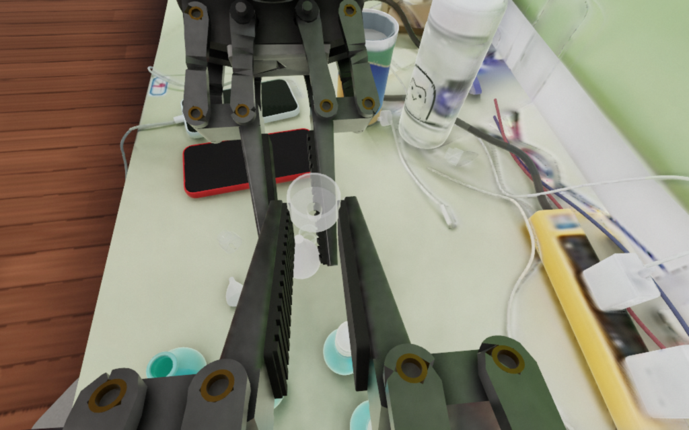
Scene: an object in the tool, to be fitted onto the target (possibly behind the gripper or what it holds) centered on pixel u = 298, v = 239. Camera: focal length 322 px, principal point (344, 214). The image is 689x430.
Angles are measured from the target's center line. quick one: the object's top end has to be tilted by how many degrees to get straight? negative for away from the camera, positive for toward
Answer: -5°

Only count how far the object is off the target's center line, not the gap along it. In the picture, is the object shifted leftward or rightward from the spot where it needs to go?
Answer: It's shifted rightward.

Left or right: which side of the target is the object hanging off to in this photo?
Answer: right

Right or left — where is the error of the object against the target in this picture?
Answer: Right
